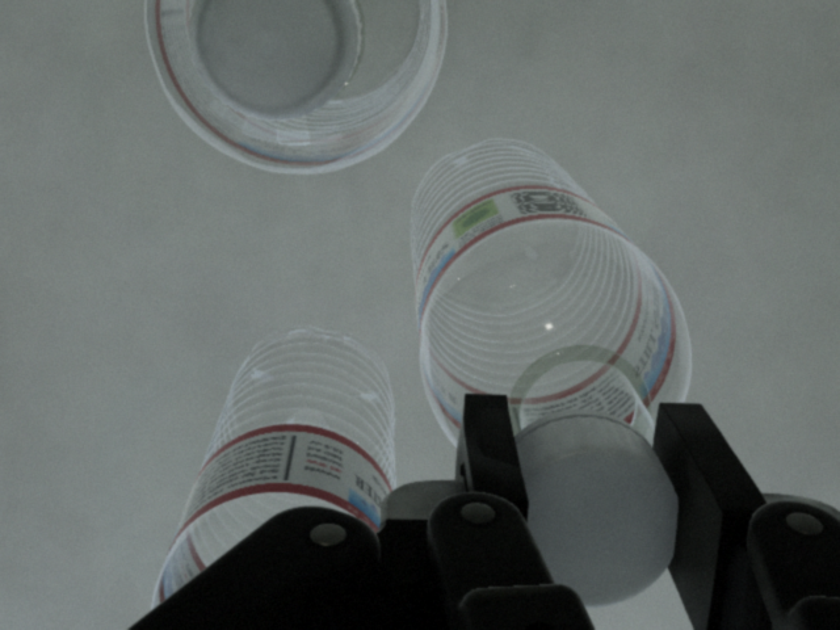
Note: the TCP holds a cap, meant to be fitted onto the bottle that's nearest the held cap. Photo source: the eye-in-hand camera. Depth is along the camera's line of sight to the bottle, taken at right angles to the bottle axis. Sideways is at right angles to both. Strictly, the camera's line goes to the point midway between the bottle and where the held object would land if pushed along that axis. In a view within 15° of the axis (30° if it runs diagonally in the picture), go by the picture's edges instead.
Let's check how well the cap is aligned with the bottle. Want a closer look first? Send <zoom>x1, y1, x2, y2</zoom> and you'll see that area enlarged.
<zoom>320, 230, 720, 630</zoom>
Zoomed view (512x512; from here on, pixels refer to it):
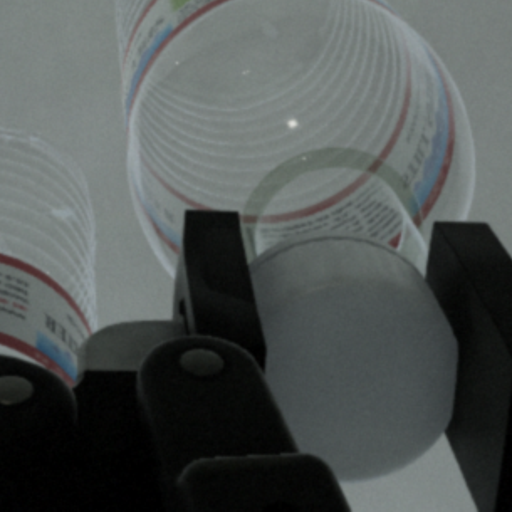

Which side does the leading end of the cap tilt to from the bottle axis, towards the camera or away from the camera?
away

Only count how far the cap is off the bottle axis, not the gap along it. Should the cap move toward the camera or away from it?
away
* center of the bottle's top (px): [331, 236]
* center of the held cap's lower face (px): [327, 332]
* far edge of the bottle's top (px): [363, 313]
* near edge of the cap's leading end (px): [287, 238]
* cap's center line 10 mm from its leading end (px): [341, 368]
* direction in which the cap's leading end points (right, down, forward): [-0.02, -0.27, 0.96]
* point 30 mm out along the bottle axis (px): [372, 325]
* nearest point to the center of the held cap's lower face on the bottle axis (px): [390, 366]
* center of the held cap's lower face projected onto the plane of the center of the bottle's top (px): [280, 208]
